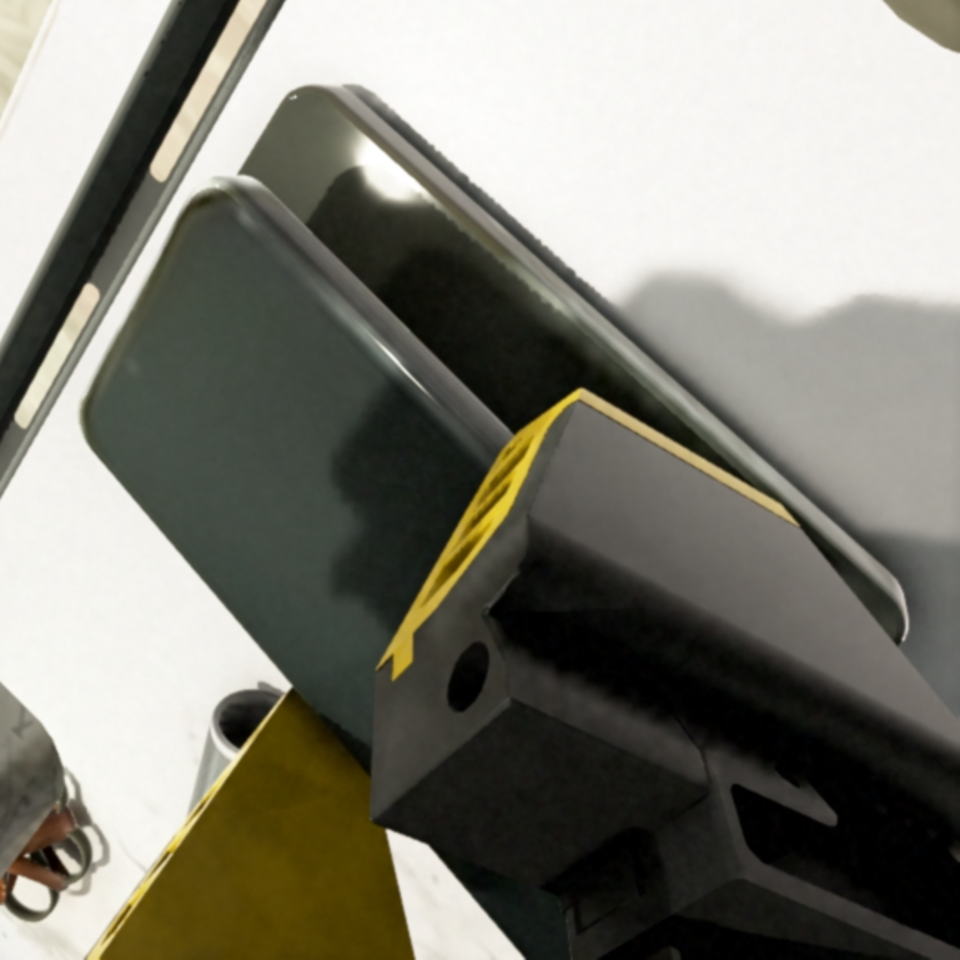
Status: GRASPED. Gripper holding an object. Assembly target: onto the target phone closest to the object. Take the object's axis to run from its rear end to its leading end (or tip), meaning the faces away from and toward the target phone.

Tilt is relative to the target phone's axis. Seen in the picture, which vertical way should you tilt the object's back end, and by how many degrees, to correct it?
Down, 2°
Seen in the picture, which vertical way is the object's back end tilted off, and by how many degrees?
Up, 2°
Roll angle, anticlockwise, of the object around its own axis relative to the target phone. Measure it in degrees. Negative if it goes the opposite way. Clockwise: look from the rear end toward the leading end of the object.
0
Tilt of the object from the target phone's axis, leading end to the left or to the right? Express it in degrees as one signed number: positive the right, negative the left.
5
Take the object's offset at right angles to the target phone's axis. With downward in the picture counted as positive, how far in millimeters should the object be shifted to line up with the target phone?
-9.3 mm
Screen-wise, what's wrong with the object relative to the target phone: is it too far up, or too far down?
It's too far down on the screen.
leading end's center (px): [414, 568]
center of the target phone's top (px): [472, 461]
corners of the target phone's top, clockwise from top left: [298, 63], [929, 629], [629, 822], [135, 338]
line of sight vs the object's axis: 38°
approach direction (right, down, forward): [0.41, -0.28, 0.87]
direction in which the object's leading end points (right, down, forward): [0.49, -0.23, 0.84]
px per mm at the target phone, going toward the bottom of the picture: 4.3
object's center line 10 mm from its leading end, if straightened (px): [392, 594]
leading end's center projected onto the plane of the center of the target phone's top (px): [471, 501]
